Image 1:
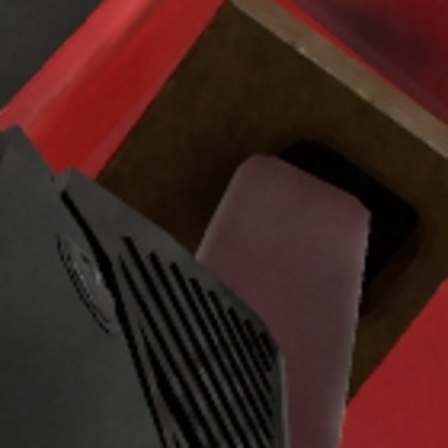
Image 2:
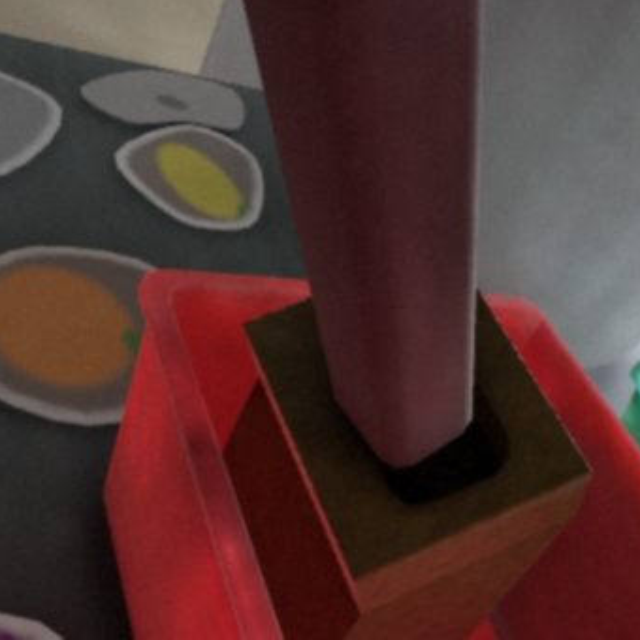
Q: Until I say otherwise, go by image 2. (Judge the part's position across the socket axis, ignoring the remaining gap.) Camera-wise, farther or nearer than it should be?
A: Farther

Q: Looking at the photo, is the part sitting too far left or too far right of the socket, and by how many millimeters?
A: Too far left, 4.1 mm

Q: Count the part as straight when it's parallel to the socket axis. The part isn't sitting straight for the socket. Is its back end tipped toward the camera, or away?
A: Away

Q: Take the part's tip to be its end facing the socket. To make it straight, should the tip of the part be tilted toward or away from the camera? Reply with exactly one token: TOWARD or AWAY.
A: AWAY

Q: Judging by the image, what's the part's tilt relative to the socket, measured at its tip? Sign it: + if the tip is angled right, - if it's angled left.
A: 2°

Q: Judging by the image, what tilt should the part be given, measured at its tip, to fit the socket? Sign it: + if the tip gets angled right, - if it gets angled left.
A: -2°

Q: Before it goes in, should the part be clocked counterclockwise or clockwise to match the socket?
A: clockwise
